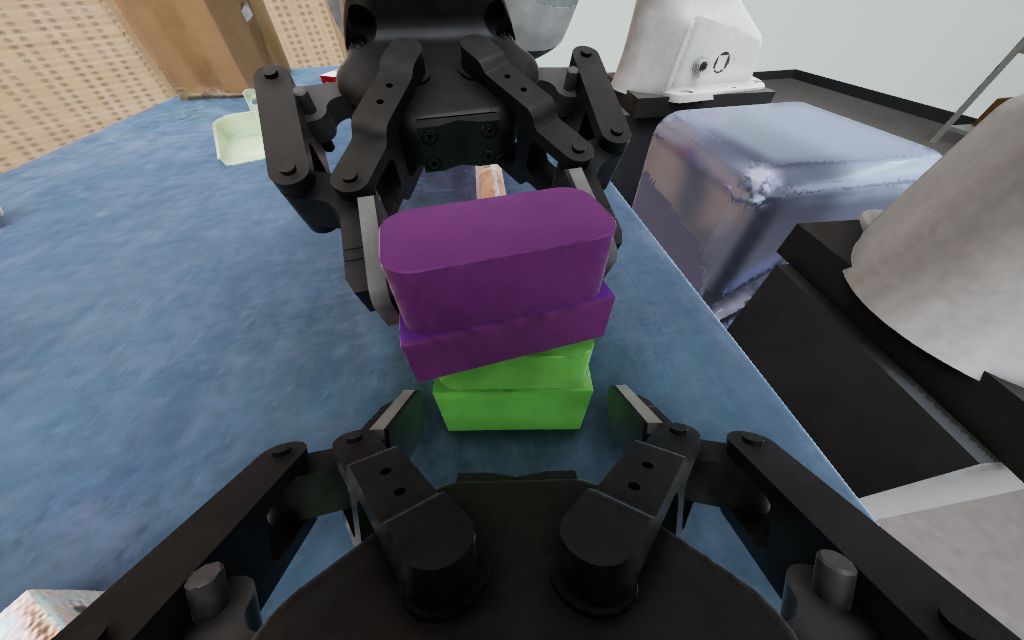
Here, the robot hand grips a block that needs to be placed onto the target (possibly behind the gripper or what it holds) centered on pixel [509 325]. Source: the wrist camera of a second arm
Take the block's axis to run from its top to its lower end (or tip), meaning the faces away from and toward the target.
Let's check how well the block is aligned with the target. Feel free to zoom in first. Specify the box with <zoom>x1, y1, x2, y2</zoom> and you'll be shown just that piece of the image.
<zoom>370, 80, 750, 460</zoom>
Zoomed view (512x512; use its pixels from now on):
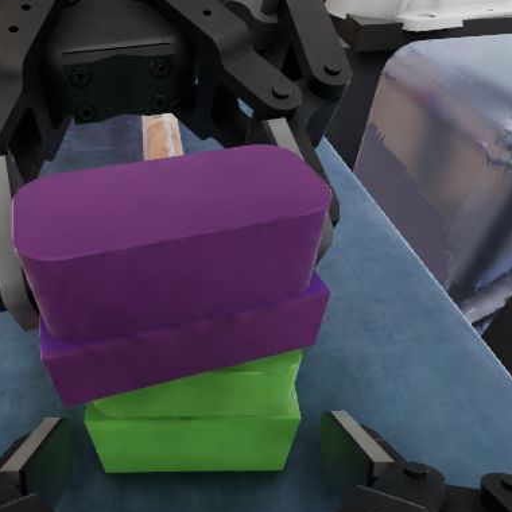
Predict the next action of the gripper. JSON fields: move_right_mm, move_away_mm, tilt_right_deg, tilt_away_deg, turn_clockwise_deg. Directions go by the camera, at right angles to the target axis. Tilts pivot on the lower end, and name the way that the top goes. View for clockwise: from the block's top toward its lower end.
{"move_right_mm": 2.1, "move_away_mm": 2.0, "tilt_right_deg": 0, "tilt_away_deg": -1, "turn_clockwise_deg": 16}
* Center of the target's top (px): [188, 330]
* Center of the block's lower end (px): [180, 330]
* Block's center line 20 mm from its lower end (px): [177, 273]
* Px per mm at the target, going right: 3.6
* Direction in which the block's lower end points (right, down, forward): [0.02, 0.68, 0.73]
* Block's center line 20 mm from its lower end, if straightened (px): [177, 274]
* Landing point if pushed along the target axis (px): [181, 337]
